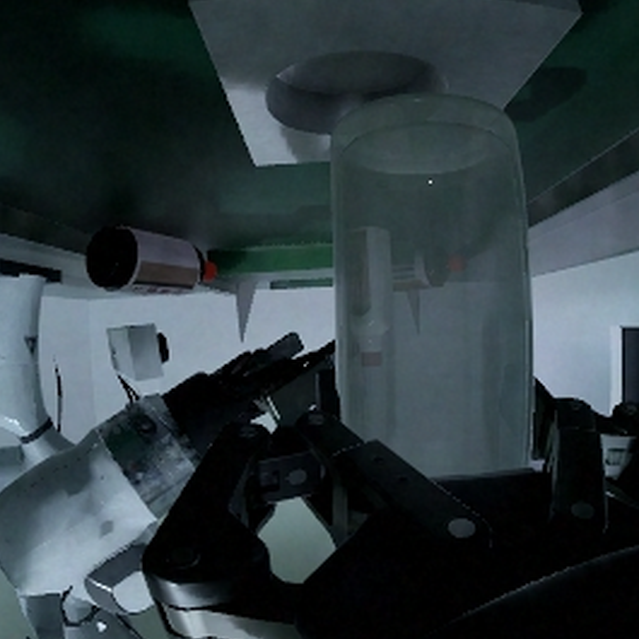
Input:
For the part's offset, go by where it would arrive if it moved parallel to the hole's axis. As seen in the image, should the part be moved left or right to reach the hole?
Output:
Left
